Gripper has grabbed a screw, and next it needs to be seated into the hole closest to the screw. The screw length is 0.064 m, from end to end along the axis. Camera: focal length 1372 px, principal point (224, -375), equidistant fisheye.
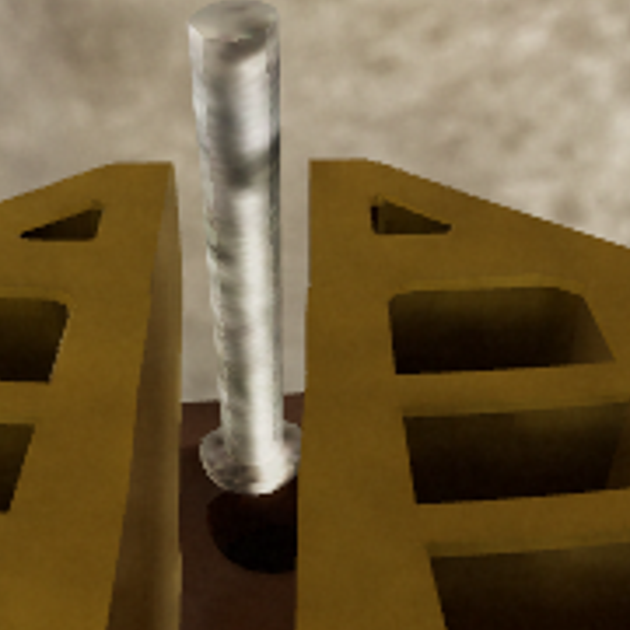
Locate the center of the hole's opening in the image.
(276, 523)

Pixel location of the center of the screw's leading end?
(255, 462)

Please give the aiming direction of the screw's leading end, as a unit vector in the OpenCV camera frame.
[0.04, 0.85, 0.52]

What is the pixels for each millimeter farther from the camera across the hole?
9.5

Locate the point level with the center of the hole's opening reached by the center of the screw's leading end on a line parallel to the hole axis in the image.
(256, 474)

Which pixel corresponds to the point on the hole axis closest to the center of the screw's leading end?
(275, 512)

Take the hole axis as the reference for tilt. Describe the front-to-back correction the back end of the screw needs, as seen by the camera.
Leaning toward the camera

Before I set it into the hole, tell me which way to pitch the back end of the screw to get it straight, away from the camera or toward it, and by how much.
Toward the camera by 2°

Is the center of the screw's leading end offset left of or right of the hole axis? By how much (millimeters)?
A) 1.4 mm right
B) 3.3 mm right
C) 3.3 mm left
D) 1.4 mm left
D

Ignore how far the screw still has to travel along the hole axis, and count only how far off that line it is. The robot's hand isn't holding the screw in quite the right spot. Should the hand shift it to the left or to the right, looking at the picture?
It should shift it to the right.

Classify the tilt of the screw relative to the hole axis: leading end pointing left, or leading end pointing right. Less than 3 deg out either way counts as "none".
none

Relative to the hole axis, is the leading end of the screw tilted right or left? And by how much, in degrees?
Left, 1 deg

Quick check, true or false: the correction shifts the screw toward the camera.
True

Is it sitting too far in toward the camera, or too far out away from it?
Too far out away from it
